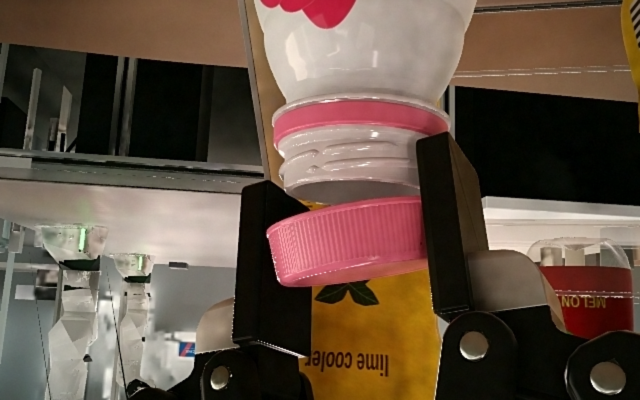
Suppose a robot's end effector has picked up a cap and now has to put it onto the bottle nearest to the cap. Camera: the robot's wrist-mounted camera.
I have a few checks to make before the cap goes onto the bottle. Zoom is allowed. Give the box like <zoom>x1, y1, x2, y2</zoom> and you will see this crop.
<zoom>200, 90, 470, 360</zoom>
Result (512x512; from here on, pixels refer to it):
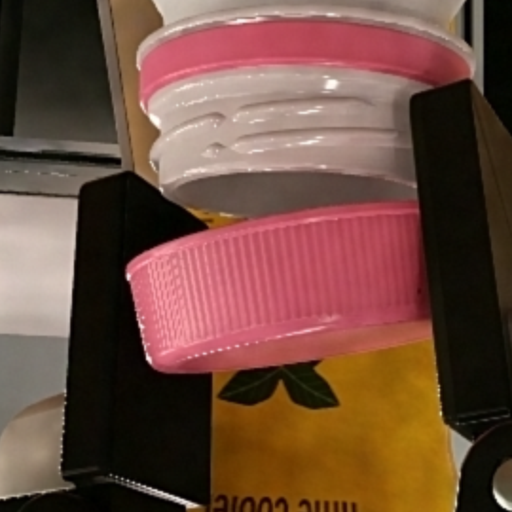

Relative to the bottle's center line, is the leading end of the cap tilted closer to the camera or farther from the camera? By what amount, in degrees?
1 degree farther

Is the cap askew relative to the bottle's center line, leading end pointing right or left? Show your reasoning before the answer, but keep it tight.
Leading end at [301, 246]
10 mm back along its center line: [314, 331]
If it were straight, that would be at [298, 332]
The difference has a component of 16.0 px right
At about 8.73 px/mm, that's 16.0 / 8.73 = 1.8 mm
Its tail end leans asin(1.8 / 10) = 10° that way, so its leading end points left
So: Left

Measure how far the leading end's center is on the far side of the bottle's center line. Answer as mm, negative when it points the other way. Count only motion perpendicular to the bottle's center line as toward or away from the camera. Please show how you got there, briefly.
Leading end at [301, 246], bottle at [300, 199]
Gap along the axis ≈ 6.5 mm
Pushed straight on, it lands at [302, 191]
Its miss has a component of 7.8 px closer to the camera
Scale that way ≈ 1.64 px/mm
Offset = 7.8 / 1.64 = 4.8 mm
So: -4.8

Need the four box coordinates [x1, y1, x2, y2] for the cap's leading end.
[127, 199, 478, 282]

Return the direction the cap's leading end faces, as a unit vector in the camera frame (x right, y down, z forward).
[-0.14, -0.97, 0.22]

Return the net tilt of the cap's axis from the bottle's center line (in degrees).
11
